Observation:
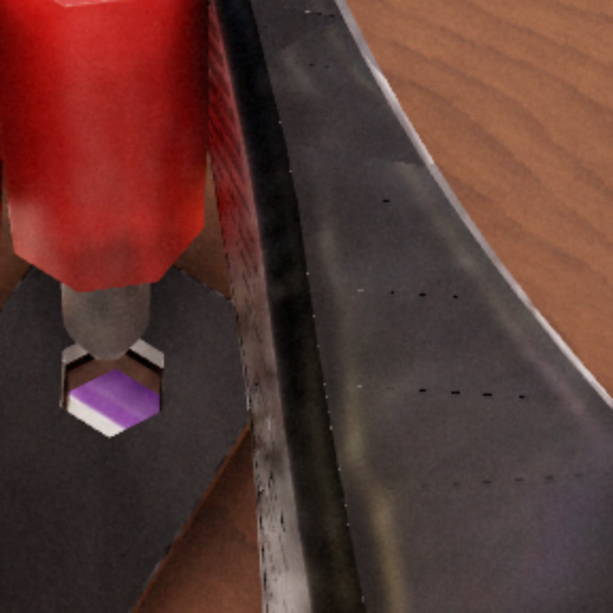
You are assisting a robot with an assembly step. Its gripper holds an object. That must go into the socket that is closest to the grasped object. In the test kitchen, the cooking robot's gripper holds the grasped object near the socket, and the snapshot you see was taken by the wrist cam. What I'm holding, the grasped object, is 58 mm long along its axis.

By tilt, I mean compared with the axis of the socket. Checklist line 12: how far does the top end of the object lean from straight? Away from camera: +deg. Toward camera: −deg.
13°
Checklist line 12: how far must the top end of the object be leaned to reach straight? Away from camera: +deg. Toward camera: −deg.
-13°
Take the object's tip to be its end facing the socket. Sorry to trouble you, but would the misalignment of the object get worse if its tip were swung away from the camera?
No
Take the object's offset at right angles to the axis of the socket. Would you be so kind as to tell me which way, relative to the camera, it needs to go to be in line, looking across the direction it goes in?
Toward the camera
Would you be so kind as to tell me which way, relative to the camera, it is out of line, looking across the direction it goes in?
Away from the camera
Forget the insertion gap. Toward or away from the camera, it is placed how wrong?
Too far away from the camera
